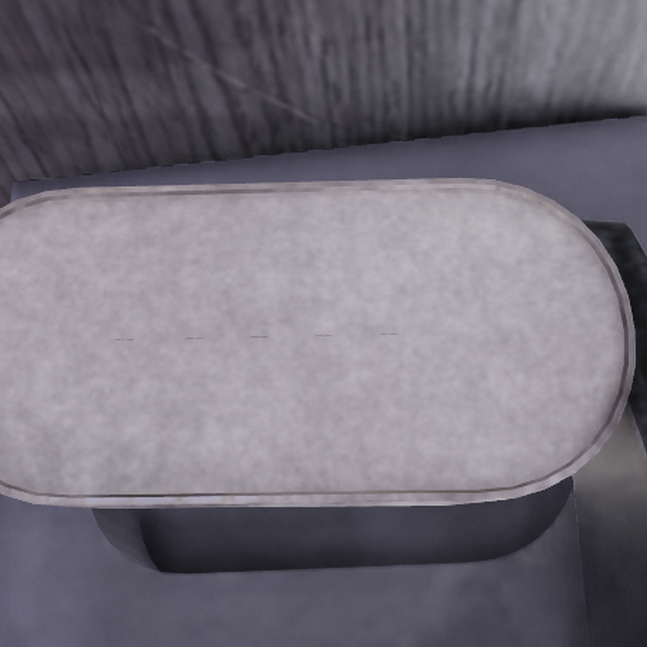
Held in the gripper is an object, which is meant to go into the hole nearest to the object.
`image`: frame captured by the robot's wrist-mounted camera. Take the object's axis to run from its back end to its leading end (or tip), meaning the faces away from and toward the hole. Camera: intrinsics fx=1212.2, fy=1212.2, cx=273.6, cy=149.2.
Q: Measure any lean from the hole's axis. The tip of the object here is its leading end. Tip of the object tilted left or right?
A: Left
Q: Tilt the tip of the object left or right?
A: Right
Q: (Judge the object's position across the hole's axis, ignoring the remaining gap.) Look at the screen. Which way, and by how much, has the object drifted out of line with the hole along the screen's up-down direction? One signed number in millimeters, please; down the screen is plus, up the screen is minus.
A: -2.7 mm
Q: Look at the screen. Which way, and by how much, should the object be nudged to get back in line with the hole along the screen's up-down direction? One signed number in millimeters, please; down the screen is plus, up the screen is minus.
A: +2.7 mm
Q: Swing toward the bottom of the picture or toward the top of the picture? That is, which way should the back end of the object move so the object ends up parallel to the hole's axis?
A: Up
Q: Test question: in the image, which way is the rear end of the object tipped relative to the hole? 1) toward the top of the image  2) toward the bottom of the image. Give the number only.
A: 2
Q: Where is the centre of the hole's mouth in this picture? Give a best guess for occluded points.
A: (322, 449)
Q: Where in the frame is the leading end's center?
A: (287, 381)
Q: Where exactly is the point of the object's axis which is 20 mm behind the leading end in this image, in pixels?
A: (280, 363)
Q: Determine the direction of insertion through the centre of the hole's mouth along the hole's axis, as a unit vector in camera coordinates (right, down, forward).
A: [0.22, 0.47, 0.85]
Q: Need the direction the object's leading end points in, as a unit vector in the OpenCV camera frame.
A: [0.05, 0.29, 0.96]
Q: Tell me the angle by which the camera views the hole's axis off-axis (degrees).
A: 18°
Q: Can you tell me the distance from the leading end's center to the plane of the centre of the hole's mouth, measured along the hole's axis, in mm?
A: 24.1 mm
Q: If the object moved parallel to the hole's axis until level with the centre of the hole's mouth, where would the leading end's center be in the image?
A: (320, 431)
